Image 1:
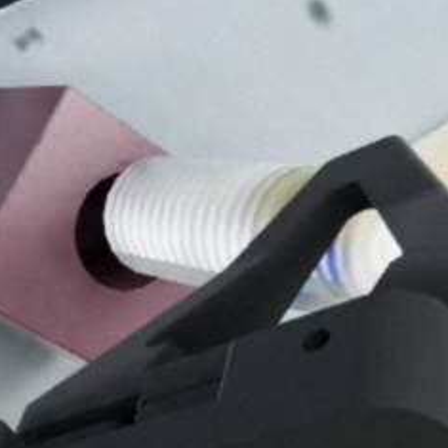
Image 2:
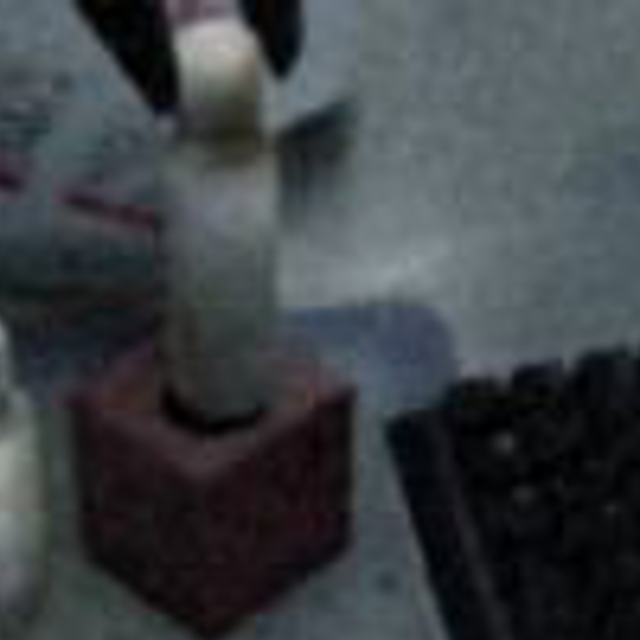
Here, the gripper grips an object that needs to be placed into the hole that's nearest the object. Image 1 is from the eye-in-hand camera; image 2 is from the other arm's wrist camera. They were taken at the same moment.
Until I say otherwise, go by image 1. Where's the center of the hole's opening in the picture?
(128, 230)

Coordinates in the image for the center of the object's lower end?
(151, 215)

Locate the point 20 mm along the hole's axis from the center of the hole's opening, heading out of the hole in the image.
(173, 239)

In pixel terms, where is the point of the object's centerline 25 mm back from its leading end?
(212, 224)

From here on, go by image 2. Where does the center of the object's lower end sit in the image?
(226, 388)

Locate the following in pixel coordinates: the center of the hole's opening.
(214, 401)

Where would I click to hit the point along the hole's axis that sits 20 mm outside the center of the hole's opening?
(211, 324)

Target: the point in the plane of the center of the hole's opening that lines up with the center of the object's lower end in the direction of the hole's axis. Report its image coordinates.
(226, 410)

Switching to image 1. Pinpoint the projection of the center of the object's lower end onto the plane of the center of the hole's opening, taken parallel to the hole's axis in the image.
(139, 212)

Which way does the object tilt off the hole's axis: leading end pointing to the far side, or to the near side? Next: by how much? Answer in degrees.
0.9 degrees to the near side

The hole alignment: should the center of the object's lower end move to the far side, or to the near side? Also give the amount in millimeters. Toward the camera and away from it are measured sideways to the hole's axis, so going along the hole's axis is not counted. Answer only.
1.8 mm to the near side

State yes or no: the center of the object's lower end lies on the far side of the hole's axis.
yes

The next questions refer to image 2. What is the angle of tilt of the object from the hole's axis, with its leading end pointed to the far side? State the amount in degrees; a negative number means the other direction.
1.1

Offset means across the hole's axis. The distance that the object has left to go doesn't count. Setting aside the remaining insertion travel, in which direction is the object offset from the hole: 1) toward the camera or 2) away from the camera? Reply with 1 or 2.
1

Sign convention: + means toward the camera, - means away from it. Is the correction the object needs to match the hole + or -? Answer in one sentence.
The correction is -.
